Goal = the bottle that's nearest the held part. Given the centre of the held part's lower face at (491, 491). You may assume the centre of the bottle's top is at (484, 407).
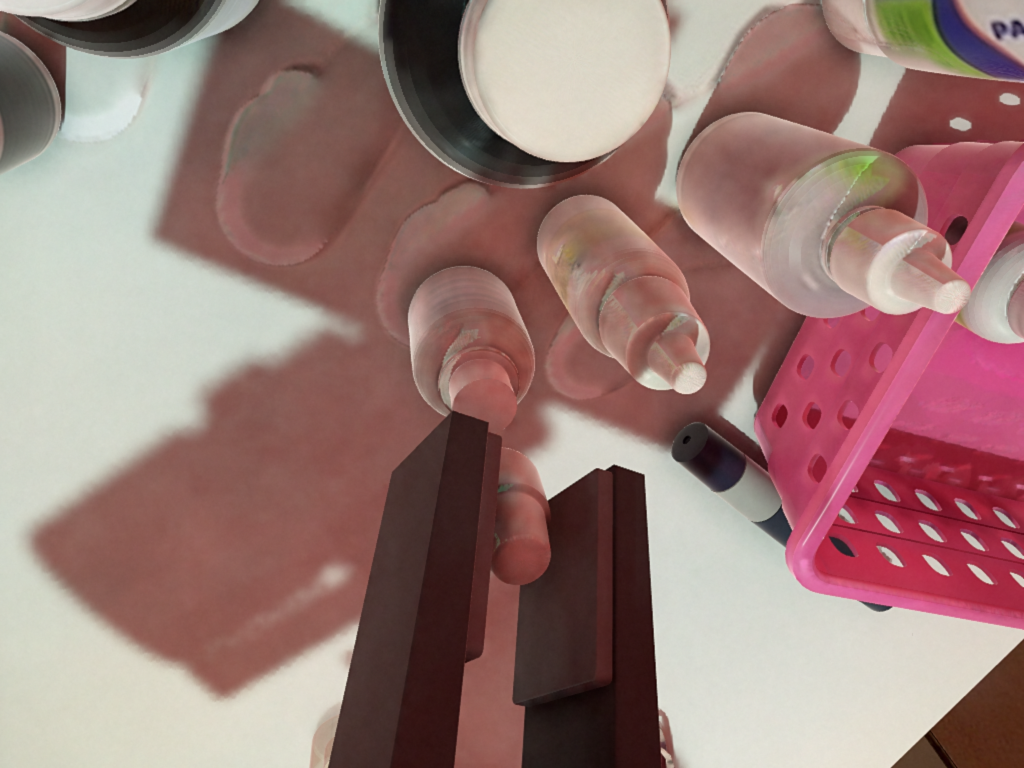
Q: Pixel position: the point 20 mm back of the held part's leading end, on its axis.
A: (516, 548)

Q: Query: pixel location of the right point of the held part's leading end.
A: (539, 477)

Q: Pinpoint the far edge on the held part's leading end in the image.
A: (500, 532)

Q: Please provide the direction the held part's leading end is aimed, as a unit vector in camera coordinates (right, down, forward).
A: [-0.24, -0.37, 0.90]

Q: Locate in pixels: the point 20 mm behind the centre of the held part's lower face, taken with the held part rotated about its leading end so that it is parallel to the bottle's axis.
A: (505, 558)

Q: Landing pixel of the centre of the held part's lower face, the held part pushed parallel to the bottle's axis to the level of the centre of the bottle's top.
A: (478, 428)

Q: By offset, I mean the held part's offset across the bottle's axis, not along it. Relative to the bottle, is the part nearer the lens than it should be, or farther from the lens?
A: Farther

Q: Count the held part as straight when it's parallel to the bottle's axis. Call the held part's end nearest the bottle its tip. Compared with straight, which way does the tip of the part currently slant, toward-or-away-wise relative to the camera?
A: Away from the camera

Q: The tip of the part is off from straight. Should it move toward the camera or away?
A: toward

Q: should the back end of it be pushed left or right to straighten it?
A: left

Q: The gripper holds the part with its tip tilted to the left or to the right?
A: The tip is tilted to the left.
